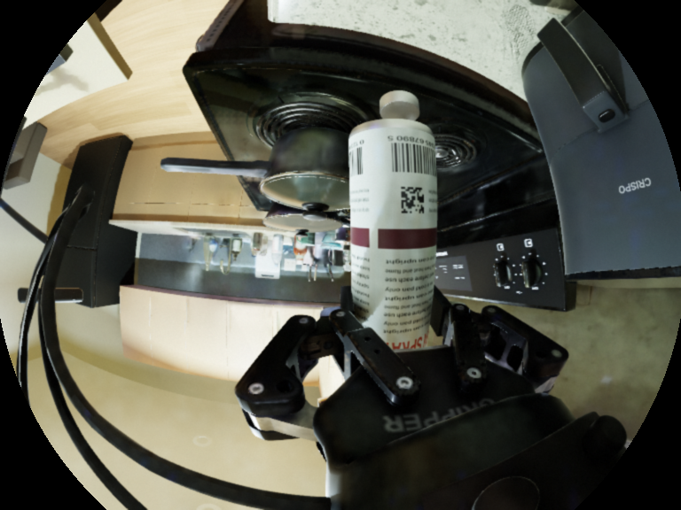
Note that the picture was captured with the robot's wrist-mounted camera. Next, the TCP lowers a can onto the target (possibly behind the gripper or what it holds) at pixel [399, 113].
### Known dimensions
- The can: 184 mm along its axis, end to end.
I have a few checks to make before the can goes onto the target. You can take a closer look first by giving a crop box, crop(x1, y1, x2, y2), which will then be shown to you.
crop(290, 90, 520, 320)
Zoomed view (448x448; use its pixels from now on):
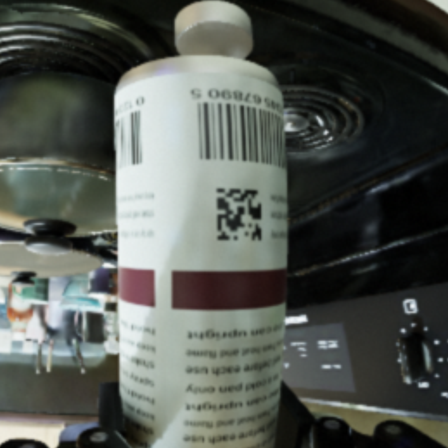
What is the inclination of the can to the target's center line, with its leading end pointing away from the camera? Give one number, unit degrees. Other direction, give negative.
-16.2
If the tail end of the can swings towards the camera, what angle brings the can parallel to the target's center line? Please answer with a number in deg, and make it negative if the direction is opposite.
16.2
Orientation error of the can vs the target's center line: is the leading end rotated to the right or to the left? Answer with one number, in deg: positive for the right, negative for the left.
-0.7
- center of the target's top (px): (214, 46)
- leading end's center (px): (197, 81)
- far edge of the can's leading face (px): (199, 102)
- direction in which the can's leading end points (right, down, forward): [-0.02, -0.98, -0.19]
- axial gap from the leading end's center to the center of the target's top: 15.2 mm
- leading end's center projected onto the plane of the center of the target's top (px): (195, 46)
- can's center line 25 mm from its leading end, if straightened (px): (199, 150)
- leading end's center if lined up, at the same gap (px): (216, 82)
